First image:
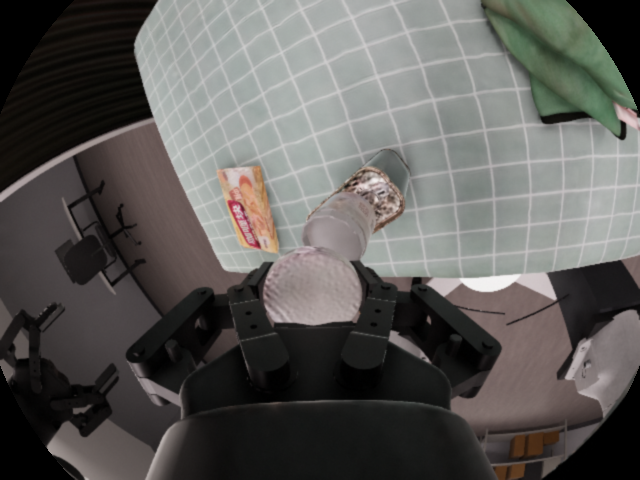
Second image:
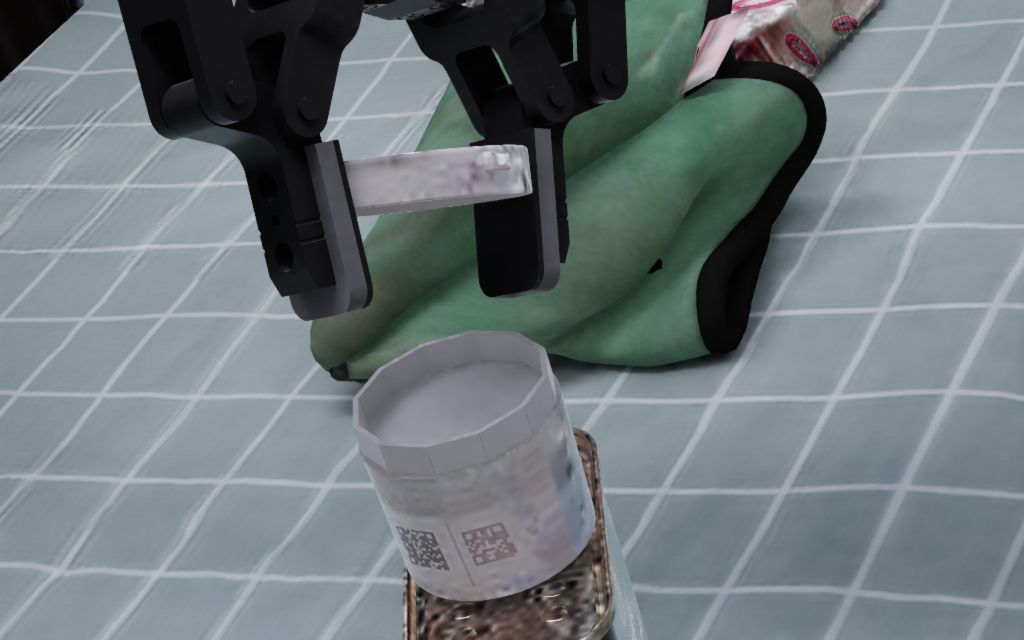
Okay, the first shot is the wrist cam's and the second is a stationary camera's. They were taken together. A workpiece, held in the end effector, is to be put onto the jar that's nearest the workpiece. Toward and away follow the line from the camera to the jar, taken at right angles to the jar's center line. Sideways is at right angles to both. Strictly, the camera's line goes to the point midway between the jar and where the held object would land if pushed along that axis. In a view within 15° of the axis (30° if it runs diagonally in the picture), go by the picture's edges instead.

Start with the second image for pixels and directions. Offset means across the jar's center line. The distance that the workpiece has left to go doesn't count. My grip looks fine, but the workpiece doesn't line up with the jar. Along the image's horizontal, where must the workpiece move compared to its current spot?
To the left of it.
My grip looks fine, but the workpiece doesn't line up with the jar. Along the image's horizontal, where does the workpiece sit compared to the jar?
To the right of it.
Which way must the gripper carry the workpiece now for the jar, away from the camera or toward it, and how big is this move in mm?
Toward the camera, 5 mm.
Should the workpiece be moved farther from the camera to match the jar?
No
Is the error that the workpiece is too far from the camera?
Yes
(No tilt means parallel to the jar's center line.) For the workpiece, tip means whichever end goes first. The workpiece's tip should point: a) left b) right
b
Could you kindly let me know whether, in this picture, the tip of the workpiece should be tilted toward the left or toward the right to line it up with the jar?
The tip should be tilted toward the right.
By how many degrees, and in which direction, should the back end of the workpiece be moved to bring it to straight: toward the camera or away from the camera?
29°, toward the camera
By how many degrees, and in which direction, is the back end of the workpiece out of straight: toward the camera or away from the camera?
29°, away from the camera
